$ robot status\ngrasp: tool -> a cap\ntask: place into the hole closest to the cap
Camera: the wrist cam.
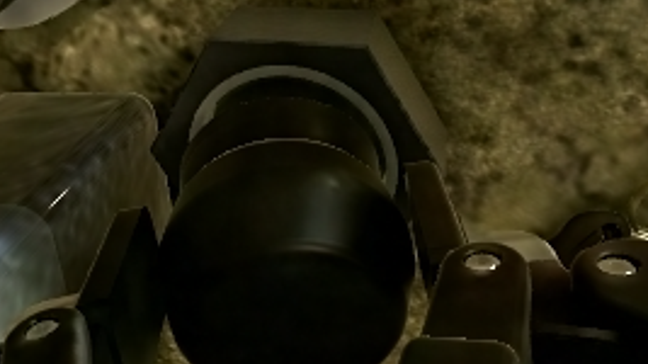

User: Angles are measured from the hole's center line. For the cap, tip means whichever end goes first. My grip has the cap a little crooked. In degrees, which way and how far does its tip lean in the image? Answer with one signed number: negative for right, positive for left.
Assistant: 18°
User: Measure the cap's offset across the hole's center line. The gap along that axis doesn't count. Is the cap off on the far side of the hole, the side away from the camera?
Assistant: No
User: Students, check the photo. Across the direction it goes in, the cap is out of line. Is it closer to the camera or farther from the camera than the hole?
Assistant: Closer
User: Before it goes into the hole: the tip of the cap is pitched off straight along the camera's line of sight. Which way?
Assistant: Toward the lens
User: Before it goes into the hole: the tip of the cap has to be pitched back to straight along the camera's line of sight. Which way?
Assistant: Away from the lens
